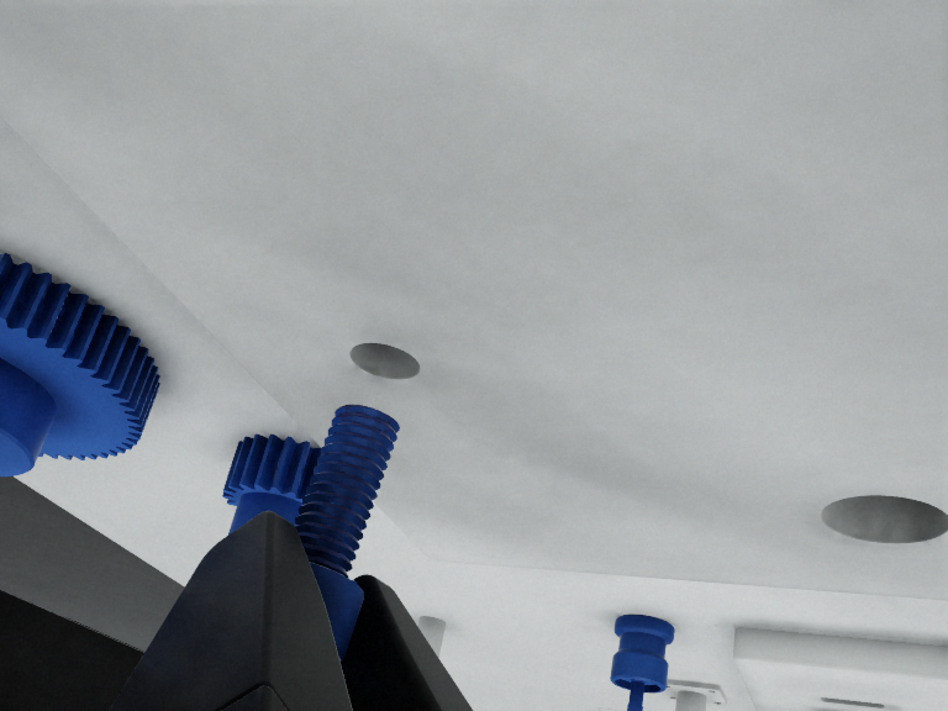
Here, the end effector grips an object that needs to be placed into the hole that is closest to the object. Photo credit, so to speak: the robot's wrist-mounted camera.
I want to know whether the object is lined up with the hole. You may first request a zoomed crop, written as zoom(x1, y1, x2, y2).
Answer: zoom(220, 270, 620, 670)
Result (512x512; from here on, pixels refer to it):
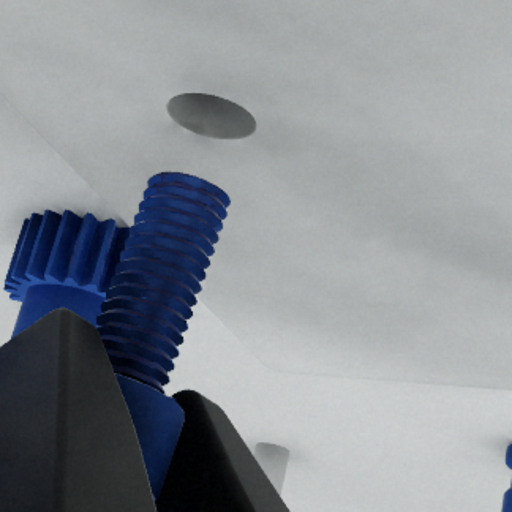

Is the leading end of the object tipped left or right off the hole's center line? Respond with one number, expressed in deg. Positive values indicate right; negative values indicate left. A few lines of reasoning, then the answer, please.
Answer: Leading end at (190, 191)
10 mm back along its center line: (155, 286)
If it were straight, that would be at (164, 288)
The difference has a component of 8.5 px left
At about 10.96 px/mm, that's 8.5 / 10.96 = 0.8 mm
Its back end leans asin(0.8 / 10) = 5° that way, so its leading end points right
=> +5

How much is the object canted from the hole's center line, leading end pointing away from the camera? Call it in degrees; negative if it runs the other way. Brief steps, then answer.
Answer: If it were straight, the object would be seen about 66° from end-on
It's seen about 68° from end-on
Its back end leans 68 - 66 = 2° farther from the camera, so its leading end points closer to the camera
=> -2

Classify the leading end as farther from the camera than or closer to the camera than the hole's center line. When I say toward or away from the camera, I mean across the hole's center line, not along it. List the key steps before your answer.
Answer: Leading end at (190, 191), hole at (211, 117)
Gap along the axis ≈ 9.6 mm
Pushed straight in, it lands at (213, 104)
Its miss has a component of 13.3 px closer to the camera
Scale that way ≈ 4.59 px/mm
Offset = 13.3 / 4.59 = 2.9 mm
=> Closer
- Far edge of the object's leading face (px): (186, 206)
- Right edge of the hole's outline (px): (255, 129)
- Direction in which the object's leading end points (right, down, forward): [0.27, -0.85, 0.45]
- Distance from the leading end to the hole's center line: 2.9 mm
